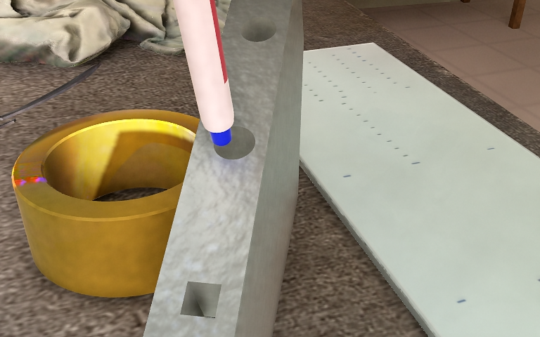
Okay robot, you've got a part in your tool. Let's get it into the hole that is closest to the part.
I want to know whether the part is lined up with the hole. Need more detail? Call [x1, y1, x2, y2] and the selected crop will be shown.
[150, 40, 290, 180]
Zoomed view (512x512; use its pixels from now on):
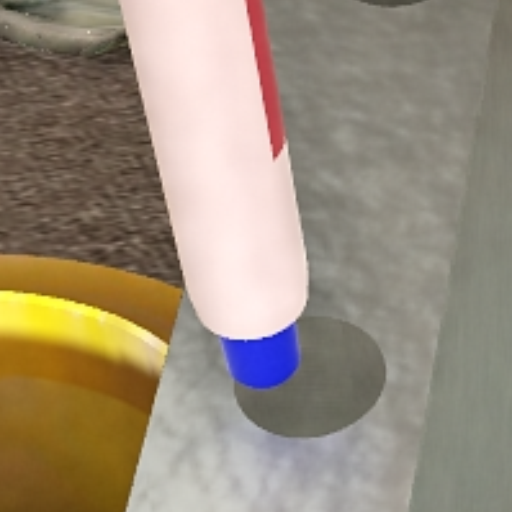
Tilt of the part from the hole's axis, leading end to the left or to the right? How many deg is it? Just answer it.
2 degrees left
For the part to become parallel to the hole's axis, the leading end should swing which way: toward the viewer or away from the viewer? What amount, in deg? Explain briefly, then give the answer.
If it were straight, the part would be seen about 39° from end-on
It's seen about 44° from end-on
Its rear end leans 44 - 39 = 5° away from the viewer, so its leading end points toward the viewer
Answer: 5 degrees away
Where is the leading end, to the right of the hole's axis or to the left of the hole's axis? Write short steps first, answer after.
Leading end at [264, 366], hole at [309, 376]
Gap along the axis ≈ 2.8 mm
Pushed straight in, it lands at [269, 384]
Its miss has a component of 41.1 px to the left
Scale that way ≈ 10.98 px/mm
Offset = 41.1 / 10.98 = 3.7 mm
Answer: Left
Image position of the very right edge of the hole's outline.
[385, 358]
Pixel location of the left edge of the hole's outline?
[234, 393]
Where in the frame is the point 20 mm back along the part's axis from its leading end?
[231, 201]
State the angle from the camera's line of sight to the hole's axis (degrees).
39
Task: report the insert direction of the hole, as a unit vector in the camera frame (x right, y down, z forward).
[0.09, 0.58, 0.81]
